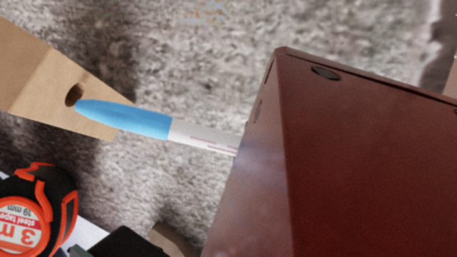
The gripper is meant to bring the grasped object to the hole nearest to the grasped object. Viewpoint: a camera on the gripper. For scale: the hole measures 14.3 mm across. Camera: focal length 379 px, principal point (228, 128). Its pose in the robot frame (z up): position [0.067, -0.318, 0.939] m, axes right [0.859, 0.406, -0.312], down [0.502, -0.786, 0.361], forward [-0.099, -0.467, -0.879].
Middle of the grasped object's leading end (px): (74, 104)
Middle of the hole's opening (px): (75, 94)
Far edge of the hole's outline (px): (80, 98)
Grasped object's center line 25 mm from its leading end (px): (124, 117)
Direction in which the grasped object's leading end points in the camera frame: [-0.96, -0.25, -0.12]
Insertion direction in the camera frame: [-0.86, -0.50, 0.10]
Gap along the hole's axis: 3.3 mm
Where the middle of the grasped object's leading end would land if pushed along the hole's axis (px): (69, 101)

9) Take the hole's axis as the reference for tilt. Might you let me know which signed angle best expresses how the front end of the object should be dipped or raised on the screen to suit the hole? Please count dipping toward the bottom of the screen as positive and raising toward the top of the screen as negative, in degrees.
-17°

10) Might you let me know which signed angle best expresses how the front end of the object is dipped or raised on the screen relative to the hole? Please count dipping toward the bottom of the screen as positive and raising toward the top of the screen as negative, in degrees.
+17°

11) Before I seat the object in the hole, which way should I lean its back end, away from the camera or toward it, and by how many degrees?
Toward the camera, by 10 degrees.

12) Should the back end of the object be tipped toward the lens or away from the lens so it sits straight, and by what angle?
Toward the lens, 10°

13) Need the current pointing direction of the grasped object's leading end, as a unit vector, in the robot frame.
[-0.94, -0.14, 0.31]

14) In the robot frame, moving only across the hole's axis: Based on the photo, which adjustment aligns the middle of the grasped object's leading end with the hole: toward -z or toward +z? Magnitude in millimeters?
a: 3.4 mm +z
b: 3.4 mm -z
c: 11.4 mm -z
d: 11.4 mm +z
b

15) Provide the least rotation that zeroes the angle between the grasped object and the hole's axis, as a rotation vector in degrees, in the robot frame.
[0, -18, -8]

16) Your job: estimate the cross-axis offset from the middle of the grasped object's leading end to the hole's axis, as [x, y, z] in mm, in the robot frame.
[0.0, 2.9, -3.4]
